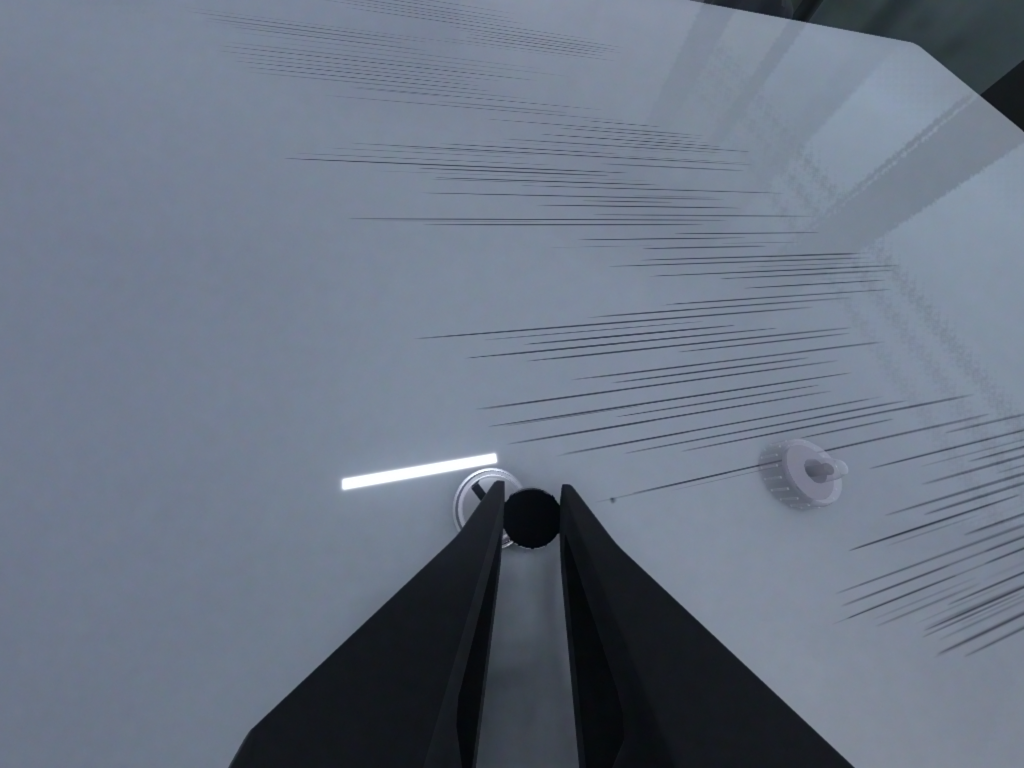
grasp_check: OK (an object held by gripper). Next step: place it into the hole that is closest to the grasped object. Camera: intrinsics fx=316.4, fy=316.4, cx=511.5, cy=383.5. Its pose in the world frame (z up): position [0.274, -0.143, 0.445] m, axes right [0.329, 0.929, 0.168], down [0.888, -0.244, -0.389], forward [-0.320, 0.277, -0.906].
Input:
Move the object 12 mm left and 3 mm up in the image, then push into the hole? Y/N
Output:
No. Tilt the object's rear end 11° right and 22° up in the image, pivoting on its leading end. Then make that move, and slide it straight in.
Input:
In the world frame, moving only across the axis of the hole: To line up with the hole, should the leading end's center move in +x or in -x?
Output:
-x
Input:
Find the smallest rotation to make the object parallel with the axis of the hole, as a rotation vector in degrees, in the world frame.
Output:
[-18, -17, 0]
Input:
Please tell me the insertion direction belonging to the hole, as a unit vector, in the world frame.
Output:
[0.00, 0.00, -1.00]
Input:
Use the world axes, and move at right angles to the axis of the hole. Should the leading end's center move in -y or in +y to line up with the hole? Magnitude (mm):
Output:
-y, 10 mm
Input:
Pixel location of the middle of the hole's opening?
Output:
[493, 506]
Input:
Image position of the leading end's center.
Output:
[531, 515]
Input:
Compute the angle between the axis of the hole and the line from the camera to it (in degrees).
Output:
7°
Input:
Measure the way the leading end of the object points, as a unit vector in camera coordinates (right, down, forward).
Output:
[0.04, 0.03, 1.00]
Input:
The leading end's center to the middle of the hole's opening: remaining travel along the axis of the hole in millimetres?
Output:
Hard to tell from nearly end-on: about 3 to 17 mm. A look from the side would settle it.
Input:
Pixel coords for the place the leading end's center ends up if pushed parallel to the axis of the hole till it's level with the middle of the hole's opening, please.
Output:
[524, 515]
